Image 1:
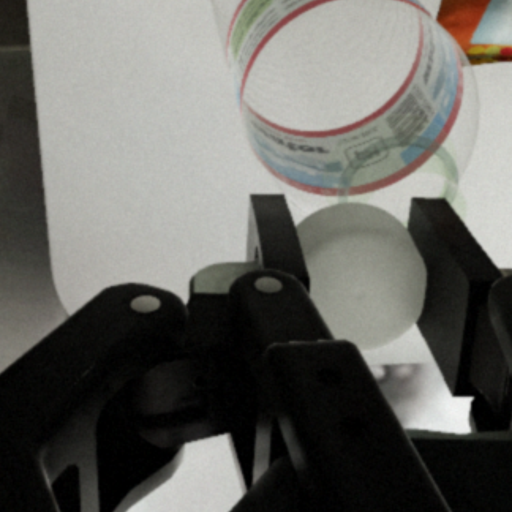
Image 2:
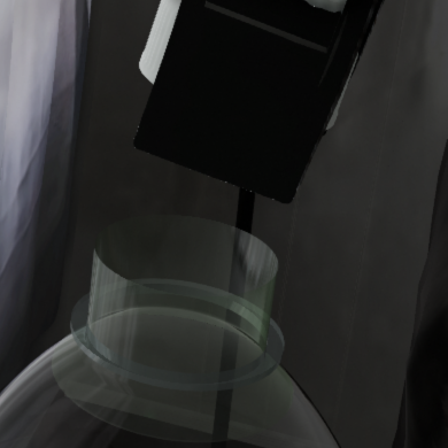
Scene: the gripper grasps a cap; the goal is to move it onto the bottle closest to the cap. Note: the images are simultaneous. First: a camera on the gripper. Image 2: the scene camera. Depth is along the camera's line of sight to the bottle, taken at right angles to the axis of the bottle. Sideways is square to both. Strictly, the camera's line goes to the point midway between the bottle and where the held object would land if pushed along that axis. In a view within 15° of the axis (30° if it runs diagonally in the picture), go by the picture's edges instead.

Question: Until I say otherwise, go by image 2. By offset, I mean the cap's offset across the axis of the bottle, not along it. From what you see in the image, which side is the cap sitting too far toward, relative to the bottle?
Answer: The right
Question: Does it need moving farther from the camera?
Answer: No.
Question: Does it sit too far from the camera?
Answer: Yes.
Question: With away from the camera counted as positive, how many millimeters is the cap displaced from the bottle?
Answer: 18 mm
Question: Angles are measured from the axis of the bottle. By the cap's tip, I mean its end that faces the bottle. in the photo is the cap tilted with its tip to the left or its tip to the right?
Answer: left
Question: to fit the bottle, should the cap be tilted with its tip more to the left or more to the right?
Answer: right
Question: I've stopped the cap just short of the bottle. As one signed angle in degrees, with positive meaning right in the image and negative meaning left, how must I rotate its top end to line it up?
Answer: -11.3°
